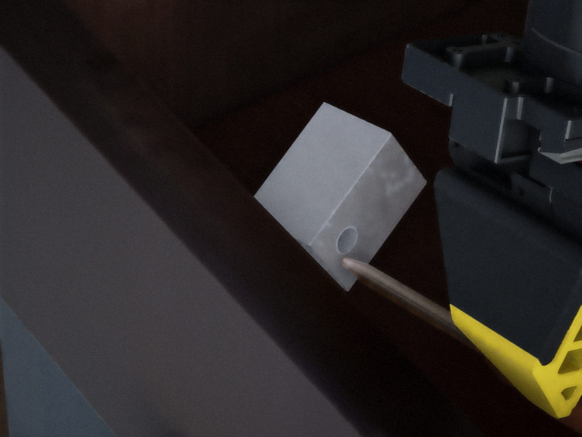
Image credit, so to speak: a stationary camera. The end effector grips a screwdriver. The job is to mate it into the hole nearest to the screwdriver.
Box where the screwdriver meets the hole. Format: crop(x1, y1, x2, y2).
crop(300, 190, 430, 320)
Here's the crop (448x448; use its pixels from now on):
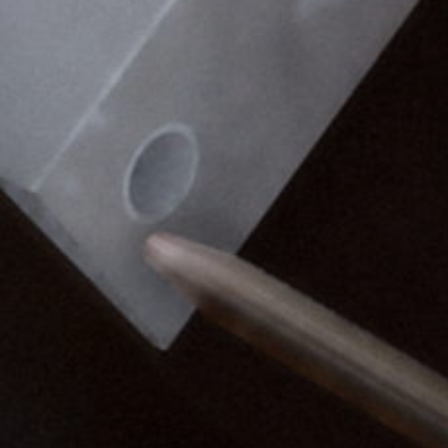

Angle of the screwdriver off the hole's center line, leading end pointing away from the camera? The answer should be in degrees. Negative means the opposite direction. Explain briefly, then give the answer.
Leading end at (156, 247)
30 mm back along its center line: (367, 372)
If it were straight, that would be at (402, 374)
The difference has a component of 28.7 px closer to the camera
At about 6.71 px/mm, that's 28.7 / 6.71 = 4.3 mm
Its back end leans asin(4.3 / 30) = 8° that way, so its leading end points farther from the camera
So: 8

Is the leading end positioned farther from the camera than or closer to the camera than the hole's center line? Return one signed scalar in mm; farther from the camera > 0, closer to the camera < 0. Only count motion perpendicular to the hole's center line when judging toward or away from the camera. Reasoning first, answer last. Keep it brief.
Leading end at (156, 247), hole at (160, 173)
Gap along the axis ≈ 1.7 mm
Pushed straight in, it lands at (143, 240)
Its miss has a component of 14.6 px farther from the camera
Scale that way ≈ 6.83 px/mm
Offset = 14.6 / 6.83 = 2.1 mm
So: 2.1
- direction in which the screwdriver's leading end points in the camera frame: [-0.59, -0.34, 0.73]
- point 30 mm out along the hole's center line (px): (406, 299)
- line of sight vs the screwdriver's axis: 45°
